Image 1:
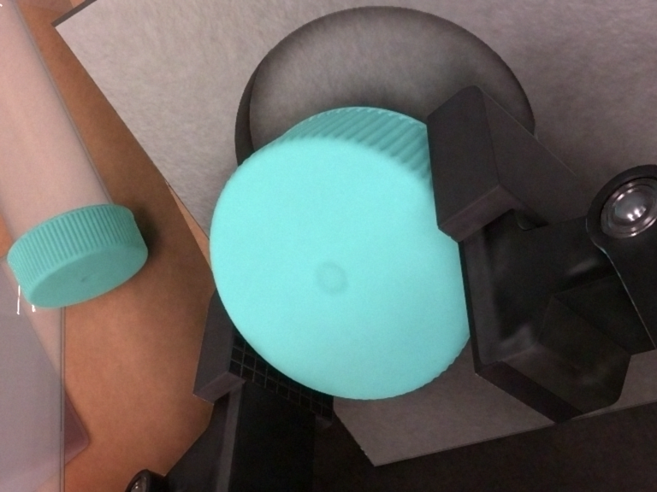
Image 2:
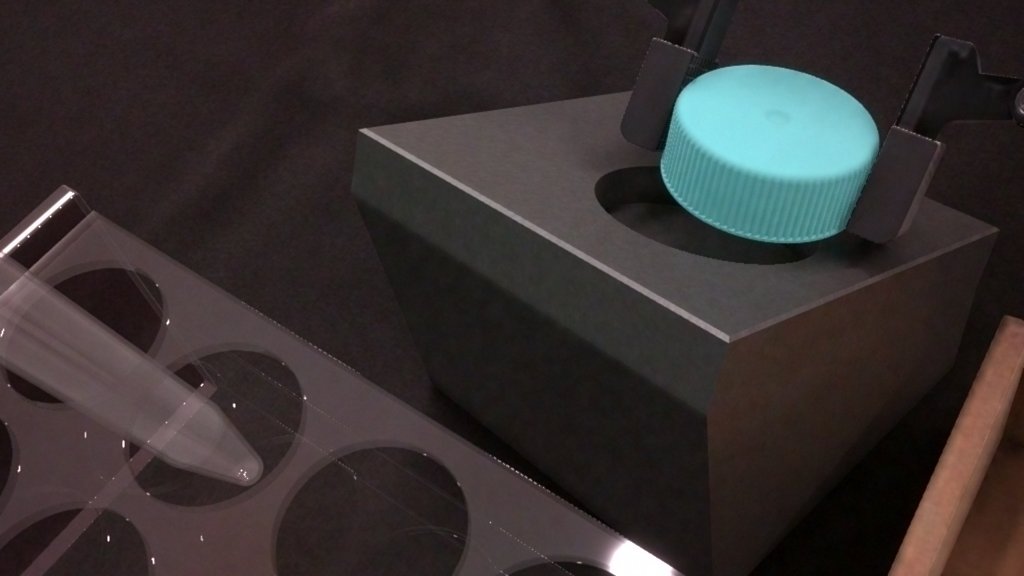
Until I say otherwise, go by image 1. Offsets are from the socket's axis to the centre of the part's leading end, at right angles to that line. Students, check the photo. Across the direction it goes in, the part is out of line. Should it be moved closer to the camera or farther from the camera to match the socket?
Closer

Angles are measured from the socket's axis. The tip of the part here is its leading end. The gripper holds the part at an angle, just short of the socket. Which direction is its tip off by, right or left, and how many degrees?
Right, 15 degrees

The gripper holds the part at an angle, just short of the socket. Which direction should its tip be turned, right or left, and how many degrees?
Left, 15 degrees

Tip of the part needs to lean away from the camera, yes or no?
No
